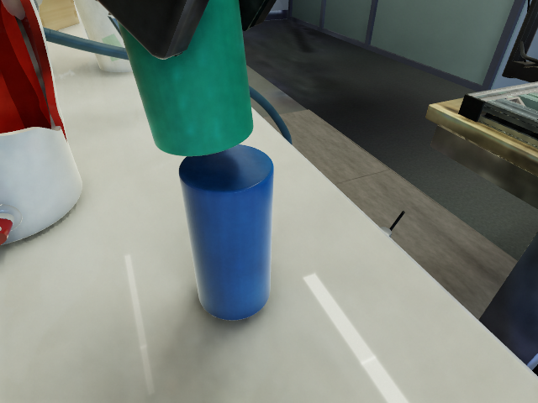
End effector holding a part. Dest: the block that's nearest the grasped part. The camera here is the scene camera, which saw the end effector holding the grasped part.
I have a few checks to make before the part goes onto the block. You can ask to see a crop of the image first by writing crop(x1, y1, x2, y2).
crop(90, 0, 330, 240)
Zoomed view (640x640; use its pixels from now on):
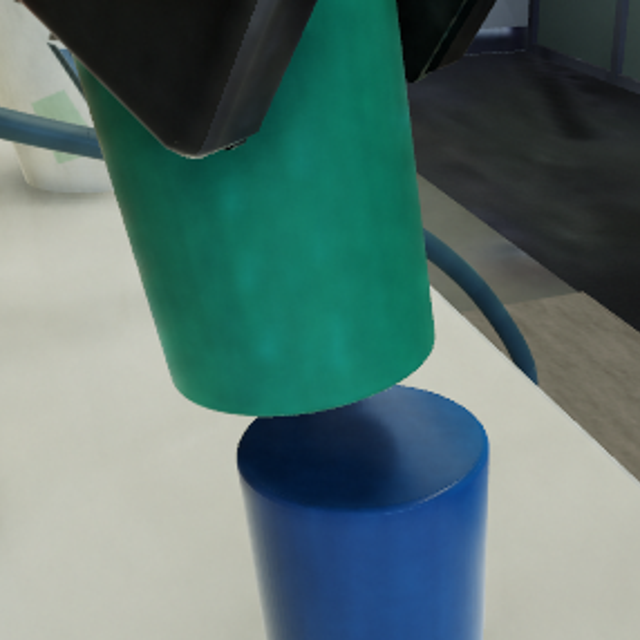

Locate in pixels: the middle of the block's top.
(363, 439)

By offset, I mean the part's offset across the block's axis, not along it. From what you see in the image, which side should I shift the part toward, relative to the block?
The right

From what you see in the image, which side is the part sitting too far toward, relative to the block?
The left

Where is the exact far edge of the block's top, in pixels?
(356, 380)

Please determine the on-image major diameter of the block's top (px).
254

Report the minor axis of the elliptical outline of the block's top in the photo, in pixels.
131

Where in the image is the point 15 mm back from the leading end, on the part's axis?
(278, 221)

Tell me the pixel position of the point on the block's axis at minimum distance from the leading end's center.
(358, 363)

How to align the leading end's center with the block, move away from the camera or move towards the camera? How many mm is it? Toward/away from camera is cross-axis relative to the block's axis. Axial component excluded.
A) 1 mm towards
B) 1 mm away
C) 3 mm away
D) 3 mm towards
D

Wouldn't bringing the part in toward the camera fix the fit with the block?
Yes

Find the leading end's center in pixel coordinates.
(305, 355)

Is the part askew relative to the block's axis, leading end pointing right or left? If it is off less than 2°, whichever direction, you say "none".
right

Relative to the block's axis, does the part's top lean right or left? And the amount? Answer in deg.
6° left

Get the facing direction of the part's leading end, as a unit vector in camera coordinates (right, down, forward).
[0.08, 0.80, 0.59]

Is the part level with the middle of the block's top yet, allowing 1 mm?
no

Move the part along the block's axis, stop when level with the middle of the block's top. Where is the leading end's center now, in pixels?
(313, 430)
